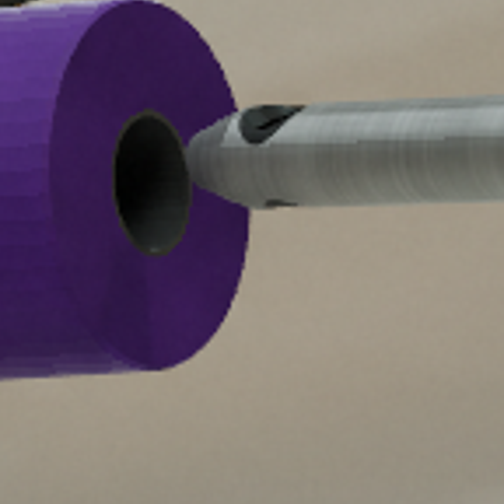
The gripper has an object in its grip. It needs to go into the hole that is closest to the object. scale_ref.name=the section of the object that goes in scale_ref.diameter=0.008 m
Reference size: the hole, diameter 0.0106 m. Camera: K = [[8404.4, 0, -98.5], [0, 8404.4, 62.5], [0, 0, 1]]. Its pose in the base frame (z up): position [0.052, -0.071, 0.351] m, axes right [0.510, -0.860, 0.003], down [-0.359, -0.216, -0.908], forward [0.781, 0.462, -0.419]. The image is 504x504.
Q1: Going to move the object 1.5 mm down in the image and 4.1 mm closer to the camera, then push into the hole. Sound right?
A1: No. That move goes the wrong way. Swing the object's tail end 15.1 deg farther from the camera, pivoting on its leading end. Shift the object 1.5 mm down in the image and 4.1 mm farther from the camera. Then push it straight in.
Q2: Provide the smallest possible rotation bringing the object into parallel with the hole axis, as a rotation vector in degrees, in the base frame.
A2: [4, 4, 14]
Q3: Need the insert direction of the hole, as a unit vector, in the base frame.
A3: [0.00, 0.95, -0.30]
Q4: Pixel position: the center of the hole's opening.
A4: (151, 183)
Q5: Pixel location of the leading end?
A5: (204, 159)
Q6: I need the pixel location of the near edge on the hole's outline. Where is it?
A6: (114, 186)
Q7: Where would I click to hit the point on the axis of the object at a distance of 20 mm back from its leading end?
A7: (383, 152)
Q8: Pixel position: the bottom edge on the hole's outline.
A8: (156, 250)
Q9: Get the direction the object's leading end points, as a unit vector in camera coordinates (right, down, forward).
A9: [-0.65, 0.03, 0.76]
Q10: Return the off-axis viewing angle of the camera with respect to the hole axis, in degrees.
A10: 57.0
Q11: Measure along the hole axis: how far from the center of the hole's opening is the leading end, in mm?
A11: 7.7 mm
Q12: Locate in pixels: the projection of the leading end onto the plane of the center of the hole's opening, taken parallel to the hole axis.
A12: (121, 166)
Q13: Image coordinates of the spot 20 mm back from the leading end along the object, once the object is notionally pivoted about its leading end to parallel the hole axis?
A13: (426, 142)
